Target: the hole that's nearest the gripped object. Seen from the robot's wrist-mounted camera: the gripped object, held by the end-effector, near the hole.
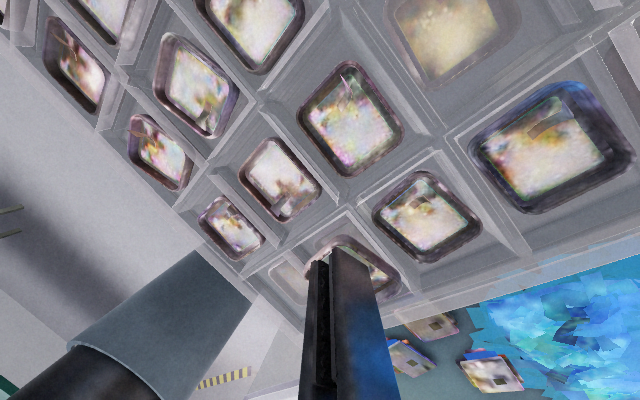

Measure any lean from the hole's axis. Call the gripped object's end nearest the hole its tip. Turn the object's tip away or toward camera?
away
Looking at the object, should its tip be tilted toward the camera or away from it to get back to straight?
away
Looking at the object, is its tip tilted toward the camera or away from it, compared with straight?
toward
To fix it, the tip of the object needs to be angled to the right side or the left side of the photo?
It needs to be angled to the right side.
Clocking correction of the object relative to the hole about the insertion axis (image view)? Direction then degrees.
CW 11 deg
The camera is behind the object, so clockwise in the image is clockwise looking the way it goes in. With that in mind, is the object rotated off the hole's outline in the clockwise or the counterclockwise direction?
It's rotated off in the counterclockwise direction.
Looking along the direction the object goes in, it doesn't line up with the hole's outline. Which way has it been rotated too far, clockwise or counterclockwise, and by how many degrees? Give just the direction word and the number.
counterclockwise 11
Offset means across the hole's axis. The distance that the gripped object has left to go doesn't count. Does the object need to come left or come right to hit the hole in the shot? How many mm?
Left, 1.9 mm
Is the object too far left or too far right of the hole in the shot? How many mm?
Right, 1.9 mm
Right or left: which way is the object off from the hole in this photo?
It's off to the right.
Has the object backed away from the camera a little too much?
No
